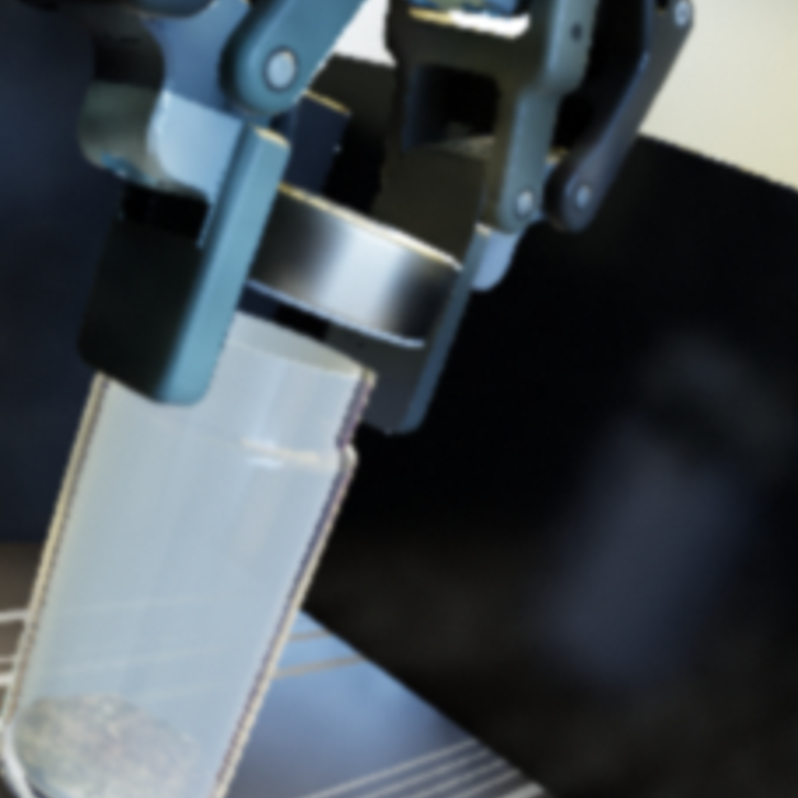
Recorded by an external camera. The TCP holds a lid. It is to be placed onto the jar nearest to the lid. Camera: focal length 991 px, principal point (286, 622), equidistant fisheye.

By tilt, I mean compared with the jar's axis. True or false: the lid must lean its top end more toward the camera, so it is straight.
False
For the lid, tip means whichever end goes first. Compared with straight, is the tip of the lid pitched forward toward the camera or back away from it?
The tip is pitched back away from the camera.
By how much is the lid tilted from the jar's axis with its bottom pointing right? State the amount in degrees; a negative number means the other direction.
-3
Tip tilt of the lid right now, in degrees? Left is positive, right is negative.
+3°
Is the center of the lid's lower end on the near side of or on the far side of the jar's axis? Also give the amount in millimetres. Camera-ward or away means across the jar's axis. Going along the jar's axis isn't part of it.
Hard to tell from this view: somewhere between 11.0 mm to the near side and 1.0 mm to the far side. A closer look or another angle would help.
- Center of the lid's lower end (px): (290, 284)
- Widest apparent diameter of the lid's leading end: 294 px
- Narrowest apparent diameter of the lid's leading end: 32 px
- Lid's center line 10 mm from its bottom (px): (316, 225)
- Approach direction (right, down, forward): [-0.34, 0.86, 0.39]
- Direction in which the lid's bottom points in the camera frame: [-0.39, 0.82, 0.41]
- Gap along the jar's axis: 21.3 mm
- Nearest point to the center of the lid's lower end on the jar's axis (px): (277, 278)
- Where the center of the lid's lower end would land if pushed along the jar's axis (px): (244, 410)
